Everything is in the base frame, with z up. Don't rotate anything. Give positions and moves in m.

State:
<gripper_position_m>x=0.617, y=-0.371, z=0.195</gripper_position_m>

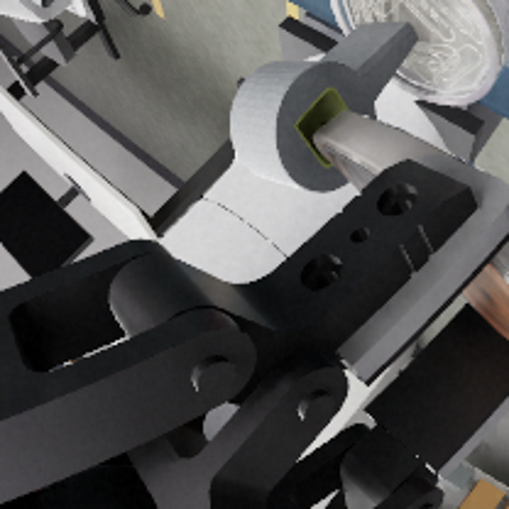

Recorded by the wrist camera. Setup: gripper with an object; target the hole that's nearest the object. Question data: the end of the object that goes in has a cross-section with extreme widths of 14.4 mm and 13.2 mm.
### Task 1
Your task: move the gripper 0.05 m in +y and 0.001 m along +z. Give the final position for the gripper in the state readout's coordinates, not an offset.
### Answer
x=0.617, y=-0.321, z=0.196
